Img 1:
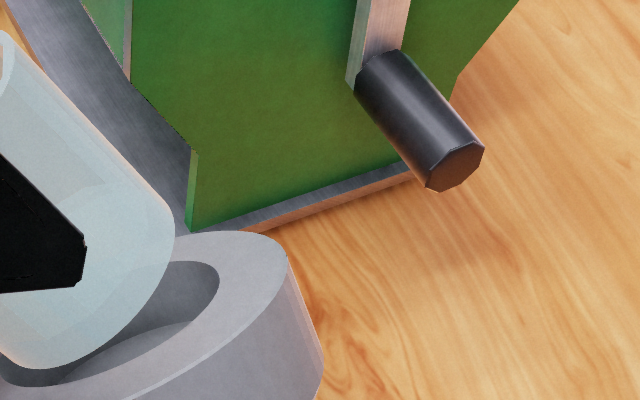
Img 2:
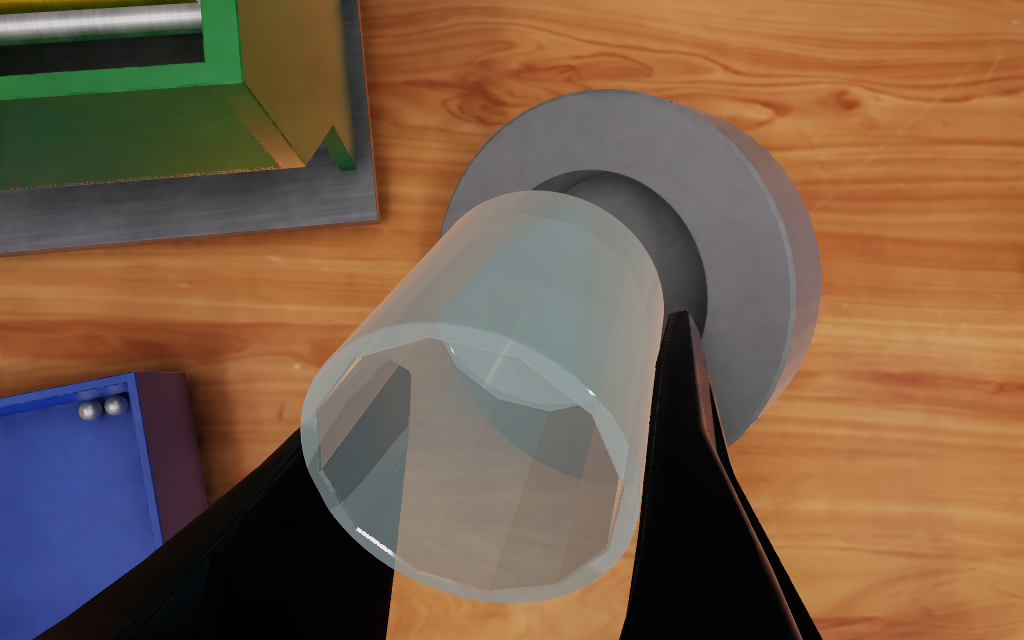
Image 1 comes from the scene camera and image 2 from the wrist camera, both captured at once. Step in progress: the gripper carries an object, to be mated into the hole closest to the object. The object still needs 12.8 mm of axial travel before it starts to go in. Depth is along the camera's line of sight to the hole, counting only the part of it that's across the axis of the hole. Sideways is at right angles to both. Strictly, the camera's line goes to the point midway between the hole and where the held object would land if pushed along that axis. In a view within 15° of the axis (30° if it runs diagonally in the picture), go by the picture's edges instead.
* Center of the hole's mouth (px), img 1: (110, 318)
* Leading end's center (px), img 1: (84, 274)
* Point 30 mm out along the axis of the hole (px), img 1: (66, 223)
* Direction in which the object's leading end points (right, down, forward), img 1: [0.48, 0.61, 0.63]
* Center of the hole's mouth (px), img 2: (586, 295)
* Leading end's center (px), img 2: (542, 305)
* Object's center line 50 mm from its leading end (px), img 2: (487, 423)
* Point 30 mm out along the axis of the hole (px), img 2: (524, 311)
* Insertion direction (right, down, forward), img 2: [0.55, -0.15, 0.82]
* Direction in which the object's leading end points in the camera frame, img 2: [0.25, -0.46, 0.85]
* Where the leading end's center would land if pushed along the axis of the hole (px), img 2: (567, 299)
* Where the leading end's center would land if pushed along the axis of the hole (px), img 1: (102, 314)

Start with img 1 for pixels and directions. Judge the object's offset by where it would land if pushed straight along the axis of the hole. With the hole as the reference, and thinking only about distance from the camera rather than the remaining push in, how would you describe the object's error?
Further from the camera than the target

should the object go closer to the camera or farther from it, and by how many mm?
closer to the camera, 5.7 mm

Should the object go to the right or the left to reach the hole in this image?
The right

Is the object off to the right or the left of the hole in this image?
The left

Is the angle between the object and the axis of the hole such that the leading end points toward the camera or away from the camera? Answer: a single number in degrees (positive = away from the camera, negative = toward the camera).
+18

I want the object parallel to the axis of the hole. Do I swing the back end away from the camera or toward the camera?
Away

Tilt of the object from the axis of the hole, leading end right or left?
Right

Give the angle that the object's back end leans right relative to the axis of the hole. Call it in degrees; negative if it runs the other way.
-19

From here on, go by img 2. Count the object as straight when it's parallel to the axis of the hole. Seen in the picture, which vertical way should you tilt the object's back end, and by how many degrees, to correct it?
Up, 22°
